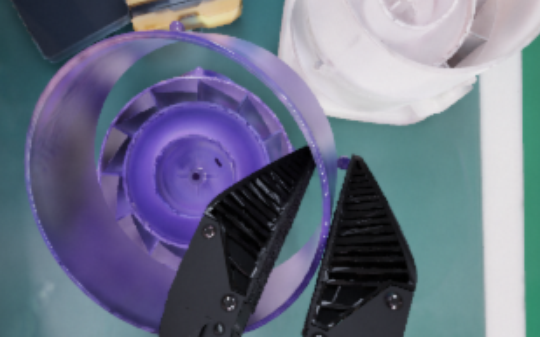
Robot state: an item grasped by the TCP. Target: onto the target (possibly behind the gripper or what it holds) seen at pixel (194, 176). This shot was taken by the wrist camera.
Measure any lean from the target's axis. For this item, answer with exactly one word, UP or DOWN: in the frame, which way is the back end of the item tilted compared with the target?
DOWN
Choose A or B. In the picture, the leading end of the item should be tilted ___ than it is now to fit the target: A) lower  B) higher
A
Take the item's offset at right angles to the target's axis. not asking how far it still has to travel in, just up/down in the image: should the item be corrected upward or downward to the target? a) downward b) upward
a
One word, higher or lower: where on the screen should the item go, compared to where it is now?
lower
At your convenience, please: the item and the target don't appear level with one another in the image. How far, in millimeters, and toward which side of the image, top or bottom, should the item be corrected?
Toward the bottom, 2.4 mm
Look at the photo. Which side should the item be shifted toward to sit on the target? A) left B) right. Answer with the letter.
A
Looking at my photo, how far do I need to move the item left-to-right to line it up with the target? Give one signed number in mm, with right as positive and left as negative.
-7.2 mm
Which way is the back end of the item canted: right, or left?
It's canted left.
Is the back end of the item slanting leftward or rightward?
It slants leftward.
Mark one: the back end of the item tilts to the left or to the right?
left
